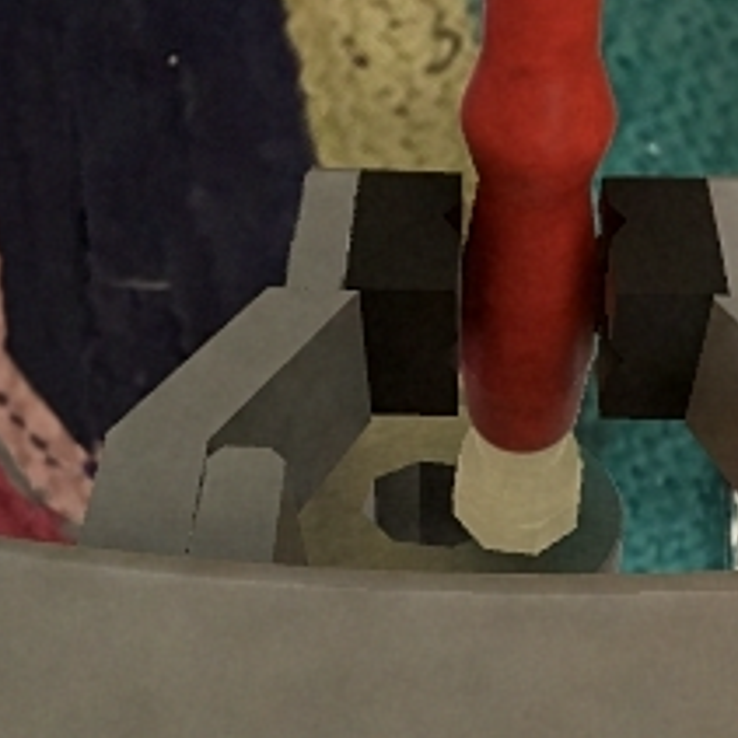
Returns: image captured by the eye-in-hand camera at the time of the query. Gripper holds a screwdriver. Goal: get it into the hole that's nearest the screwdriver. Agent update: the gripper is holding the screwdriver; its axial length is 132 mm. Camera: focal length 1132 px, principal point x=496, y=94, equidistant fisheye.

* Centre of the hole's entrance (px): x=435, y=502
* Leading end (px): x=517, y=503
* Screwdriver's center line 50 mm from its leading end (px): x=533, y=201
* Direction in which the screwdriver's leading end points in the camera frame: [-0.02, 0.81, 0.59]
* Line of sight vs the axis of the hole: 52 deg
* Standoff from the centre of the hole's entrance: 4.9 mm
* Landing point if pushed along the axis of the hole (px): x=515, y=533
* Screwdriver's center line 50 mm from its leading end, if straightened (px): x=532, y=116

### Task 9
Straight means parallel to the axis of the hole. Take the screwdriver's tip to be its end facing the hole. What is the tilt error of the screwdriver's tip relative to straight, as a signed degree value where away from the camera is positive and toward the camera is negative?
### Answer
+19°

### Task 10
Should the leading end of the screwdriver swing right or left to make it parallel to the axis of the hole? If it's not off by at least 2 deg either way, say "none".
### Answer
none

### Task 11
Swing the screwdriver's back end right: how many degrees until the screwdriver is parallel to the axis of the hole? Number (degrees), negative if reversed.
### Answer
0

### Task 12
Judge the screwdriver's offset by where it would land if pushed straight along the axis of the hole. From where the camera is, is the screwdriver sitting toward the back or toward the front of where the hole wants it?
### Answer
front

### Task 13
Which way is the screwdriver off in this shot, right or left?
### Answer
It's off to the right.

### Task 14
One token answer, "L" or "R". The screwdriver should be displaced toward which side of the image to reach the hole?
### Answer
L
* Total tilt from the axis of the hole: 19 deg
